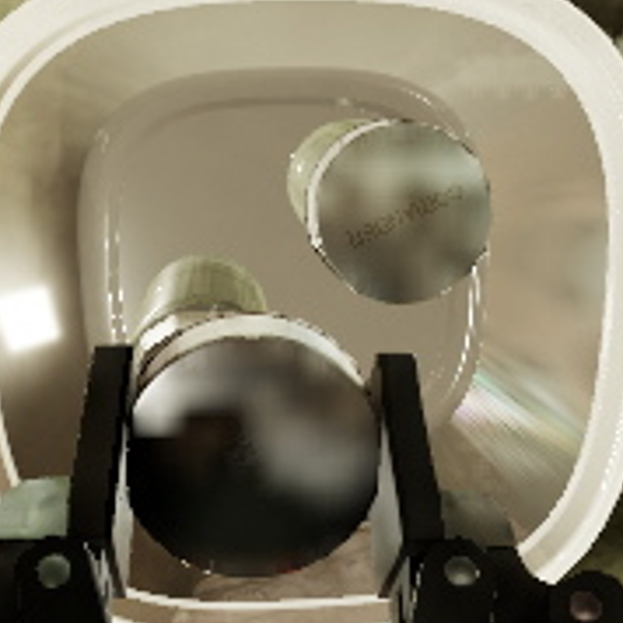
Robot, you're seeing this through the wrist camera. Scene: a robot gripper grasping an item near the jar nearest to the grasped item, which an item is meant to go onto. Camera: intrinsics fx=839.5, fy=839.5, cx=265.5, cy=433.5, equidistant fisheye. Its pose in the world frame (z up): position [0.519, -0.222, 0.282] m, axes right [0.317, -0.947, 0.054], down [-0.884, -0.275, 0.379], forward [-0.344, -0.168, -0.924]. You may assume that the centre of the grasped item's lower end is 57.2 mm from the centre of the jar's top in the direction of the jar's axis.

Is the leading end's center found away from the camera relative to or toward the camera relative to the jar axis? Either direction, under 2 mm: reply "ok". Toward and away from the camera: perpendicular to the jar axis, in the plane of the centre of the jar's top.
toward
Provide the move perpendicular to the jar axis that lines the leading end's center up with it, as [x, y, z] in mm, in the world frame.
[-15.6, 5.9, 0.0]
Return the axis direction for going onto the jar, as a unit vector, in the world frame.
[0.00, 0.00, -1.00]
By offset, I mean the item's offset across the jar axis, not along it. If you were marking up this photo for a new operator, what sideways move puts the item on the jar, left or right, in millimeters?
Left, 10.4 mm
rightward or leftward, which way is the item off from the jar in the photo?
rightward
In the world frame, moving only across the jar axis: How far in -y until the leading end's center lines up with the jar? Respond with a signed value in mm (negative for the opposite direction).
-5.9
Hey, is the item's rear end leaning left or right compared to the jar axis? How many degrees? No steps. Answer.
left, 1.0°
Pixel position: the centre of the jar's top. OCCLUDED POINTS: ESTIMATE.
(199, 395)
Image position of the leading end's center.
(250, 433)
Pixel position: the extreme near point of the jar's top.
(198, 320)
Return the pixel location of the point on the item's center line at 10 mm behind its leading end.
(251, 455)
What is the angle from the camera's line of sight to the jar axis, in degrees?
19.6°
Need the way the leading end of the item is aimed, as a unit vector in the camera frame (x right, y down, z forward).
[-0.04, -0.35, 0.93]
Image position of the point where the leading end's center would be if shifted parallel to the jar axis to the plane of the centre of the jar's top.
(241, 343)
